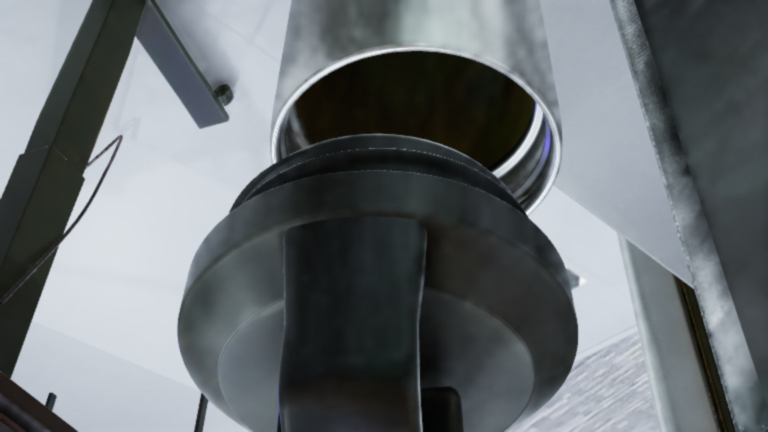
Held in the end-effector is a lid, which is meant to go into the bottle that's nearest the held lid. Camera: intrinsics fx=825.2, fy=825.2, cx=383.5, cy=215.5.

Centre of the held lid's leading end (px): (379, 244)
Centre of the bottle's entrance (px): (415, 163)
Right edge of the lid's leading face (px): (524, 245)
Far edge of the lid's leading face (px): (380, 334)
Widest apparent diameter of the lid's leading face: 289 px
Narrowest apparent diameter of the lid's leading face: 204 px

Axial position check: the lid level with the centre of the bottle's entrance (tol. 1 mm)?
No
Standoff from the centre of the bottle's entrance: 37.1 mm
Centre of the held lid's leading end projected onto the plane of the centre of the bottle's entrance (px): (383, 128)
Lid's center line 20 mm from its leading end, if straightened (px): (377, 321)

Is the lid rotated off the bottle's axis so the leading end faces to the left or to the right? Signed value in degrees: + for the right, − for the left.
-0.4

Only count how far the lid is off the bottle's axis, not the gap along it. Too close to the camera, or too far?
Too close.

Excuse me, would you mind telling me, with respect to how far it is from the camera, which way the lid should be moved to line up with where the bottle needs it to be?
Farther from the camera

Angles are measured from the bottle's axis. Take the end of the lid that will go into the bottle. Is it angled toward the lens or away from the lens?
Away from the lens

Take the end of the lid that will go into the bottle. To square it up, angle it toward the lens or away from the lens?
Toward the lens

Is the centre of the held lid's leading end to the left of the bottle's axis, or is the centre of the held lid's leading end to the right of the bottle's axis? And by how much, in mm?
Left, 8.0 mm
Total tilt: 3.8°
